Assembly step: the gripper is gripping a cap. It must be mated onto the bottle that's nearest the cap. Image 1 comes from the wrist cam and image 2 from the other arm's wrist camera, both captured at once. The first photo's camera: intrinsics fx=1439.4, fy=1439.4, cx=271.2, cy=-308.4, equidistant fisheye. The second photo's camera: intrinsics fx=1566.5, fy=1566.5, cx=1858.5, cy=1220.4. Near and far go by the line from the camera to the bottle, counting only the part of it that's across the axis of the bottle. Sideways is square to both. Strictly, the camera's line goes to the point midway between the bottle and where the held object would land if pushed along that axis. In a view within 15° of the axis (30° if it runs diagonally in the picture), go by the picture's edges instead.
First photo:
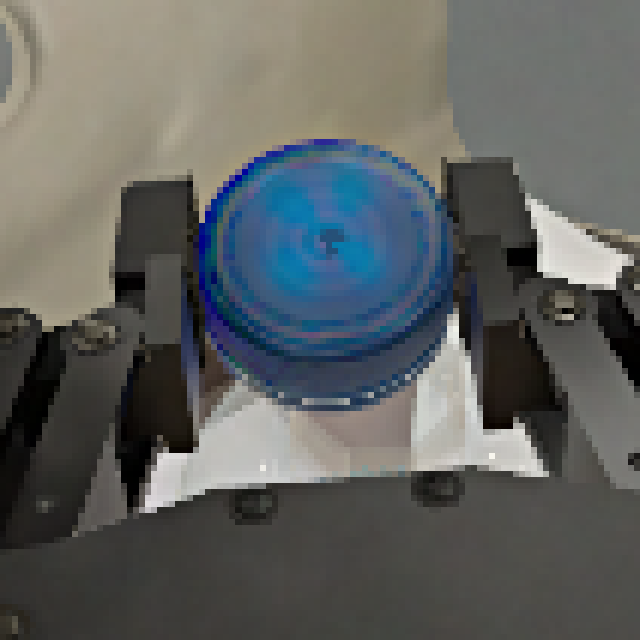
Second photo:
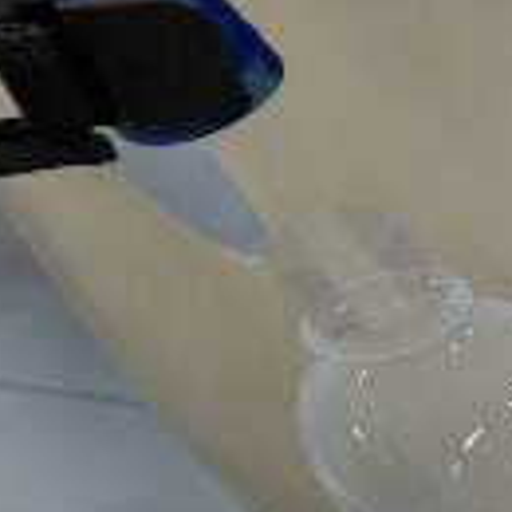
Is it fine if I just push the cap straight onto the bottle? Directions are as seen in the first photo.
Not yet. Tilt the cap's top 7° away from the camera, pivoting on its lower end. Shift the cap 6 mm right and 2 mm away from the camera. Then guide it straight on.
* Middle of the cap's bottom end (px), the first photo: (328, 303)
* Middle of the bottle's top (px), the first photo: (377, 380)
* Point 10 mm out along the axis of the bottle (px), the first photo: (378, 343)
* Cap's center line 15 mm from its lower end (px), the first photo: (325, 248)
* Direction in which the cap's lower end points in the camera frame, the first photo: [0.05, 0.77, 0.63]
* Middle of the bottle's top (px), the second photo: (326, 235)
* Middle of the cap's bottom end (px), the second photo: (202, 97)
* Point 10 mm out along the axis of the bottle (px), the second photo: (283, 182)
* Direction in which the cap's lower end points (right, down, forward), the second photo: [0.08, 0.43, 0.90]
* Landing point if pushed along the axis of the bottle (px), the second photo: (305, 226)
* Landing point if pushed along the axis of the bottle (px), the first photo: (330, 393)
